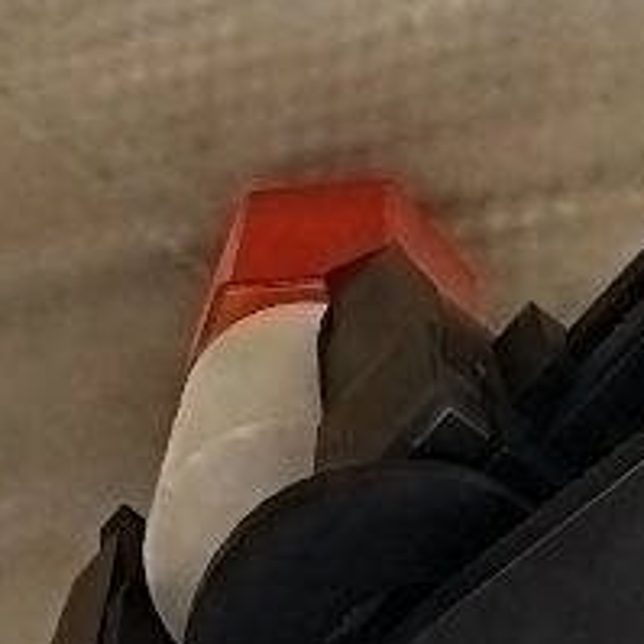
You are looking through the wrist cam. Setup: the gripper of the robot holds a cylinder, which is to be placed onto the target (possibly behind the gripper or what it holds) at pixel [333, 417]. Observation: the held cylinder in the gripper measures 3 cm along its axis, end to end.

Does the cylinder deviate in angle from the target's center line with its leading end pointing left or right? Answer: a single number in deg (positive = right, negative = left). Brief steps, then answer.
Leading end at (312, 426)
10 mm back along its center line: (308, 468)
If it were straight, that would be at (308, 468)
The difference has a component of 0.8 px right
At about 9.65 px/mm, that's 0.8 / 9.65 = 0.1 mm
Its back end leans asin(0.1 / 10) = 1° that way, so its leading end points left
So: -1
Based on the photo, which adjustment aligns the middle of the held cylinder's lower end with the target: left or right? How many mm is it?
right, 2.3 mm
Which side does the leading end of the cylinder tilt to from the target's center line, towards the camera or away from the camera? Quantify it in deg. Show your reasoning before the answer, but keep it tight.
If it were straight, the cylinder would be seen about 25° from end-on
It's seen about 25° from end-on
Its back end leans 25 - 25 = 0°
So: 0°
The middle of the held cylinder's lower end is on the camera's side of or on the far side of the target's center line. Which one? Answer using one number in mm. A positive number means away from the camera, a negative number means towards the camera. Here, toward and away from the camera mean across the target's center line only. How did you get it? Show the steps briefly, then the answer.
Leading end at (312, 426), target at (333, 417)
Gap along the axis ≈ 21.9 mm
Pushed straight on, it lands at (319, 350)
Its miss has a component of 65.7 px towards the camera
Scale that way ≈ 7.53 px/mm
Offset = 65.7 / 7.53 = 8.7 mm
So: -8.7
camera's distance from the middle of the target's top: 20.4 cm
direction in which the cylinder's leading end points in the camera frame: [0.12, -0.20, 0.97]
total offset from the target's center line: 9.0 mm
